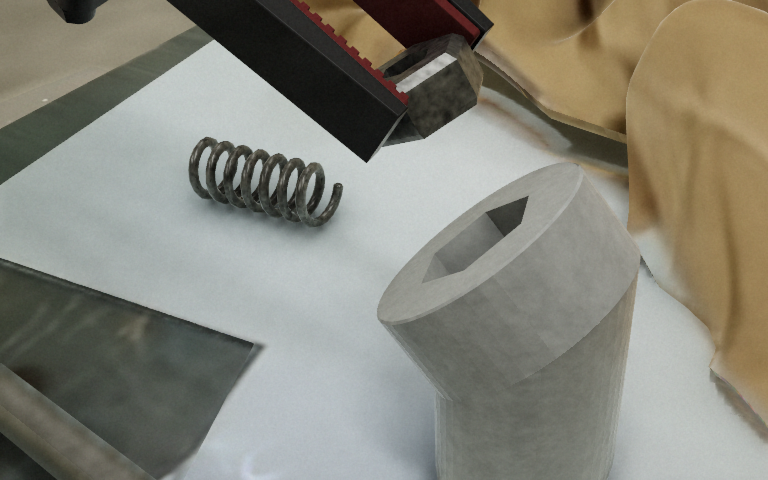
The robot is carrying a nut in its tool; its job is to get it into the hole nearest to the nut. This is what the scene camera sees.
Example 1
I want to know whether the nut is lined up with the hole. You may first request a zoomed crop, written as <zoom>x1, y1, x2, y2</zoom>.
<zoom>270, 0, 640, 370</zoom>
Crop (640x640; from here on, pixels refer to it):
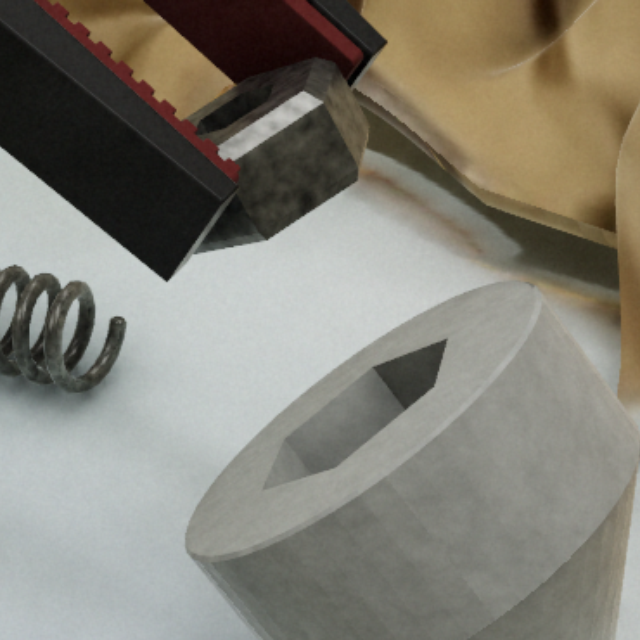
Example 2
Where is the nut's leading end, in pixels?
[281, 197]
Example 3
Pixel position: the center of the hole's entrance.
[355, 414]
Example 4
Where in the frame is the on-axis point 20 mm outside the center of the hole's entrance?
[274, 308]
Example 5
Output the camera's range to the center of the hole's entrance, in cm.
25.8 cm
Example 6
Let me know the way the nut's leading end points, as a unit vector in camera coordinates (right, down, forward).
[0.49, 0.79, 0.36]
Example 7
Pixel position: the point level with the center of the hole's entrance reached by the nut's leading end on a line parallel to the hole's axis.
[396, 349]
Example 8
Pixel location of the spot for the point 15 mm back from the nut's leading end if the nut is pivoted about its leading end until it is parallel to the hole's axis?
[222, 118]
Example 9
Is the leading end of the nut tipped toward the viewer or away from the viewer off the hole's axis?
away
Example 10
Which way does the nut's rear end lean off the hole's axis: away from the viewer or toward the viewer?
toward
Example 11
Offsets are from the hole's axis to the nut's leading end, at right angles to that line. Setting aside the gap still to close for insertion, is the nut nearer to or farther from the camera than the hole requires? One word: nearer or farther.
farther
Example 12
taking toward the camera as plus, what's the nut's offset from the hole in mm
-16 mm
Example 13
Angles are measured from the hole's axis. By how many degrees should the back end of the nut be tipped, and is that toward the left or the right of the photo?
7.1°, toward the left.
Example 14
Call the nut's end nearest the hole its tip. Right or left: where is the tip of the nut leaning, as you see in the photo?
left
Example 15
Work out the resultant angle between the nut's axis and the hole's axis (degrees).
11.5 deg
